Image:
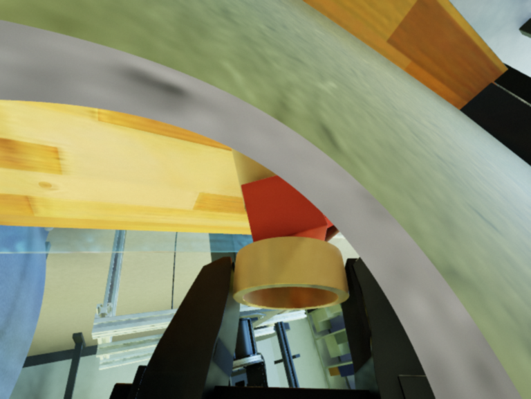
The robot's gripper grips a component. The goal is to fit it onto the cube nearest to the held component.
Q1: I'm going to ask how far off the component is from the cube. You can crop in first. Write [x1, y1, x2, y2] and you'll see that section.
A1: [190, 160, 370, 340]
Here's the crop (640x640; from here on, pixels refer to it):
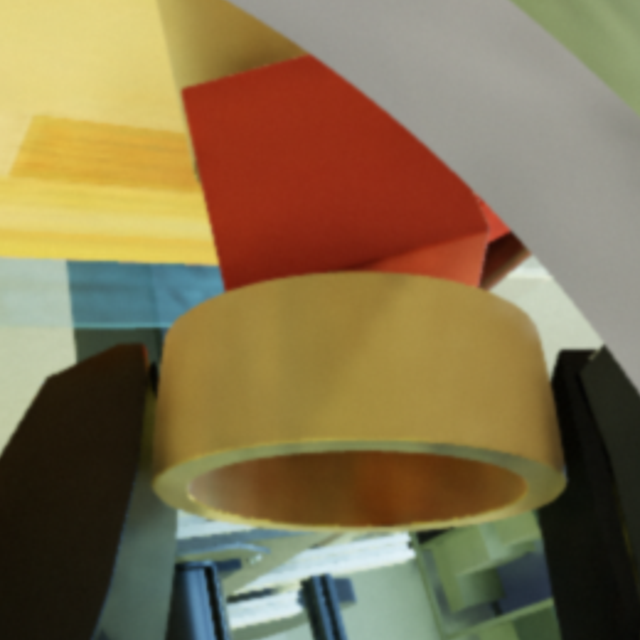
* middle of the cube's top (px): (364, 318)
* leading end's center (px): (348, 352)
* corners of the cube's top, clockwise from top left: (225, 302), (494, 227), (473, 330), (262, 389)
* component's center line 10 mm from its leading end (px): (352, 445)
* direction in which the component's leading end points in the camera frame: [0.01, -0.82, 0.58]
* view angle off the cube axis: 68.6 degrees
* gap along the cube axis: 5.5 mm
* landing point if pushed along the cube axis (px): (334, 308)

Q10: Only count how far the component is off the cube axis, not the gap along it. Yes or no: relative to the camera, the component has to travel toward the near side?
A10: No

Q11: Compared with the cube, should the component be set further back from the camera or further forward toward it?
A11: Further back

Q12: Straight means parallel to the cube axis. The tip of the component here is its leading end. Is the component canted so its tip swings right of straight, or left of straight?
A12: Right

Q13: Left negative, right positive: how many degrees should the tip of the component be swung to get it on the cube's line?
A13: -13.9°
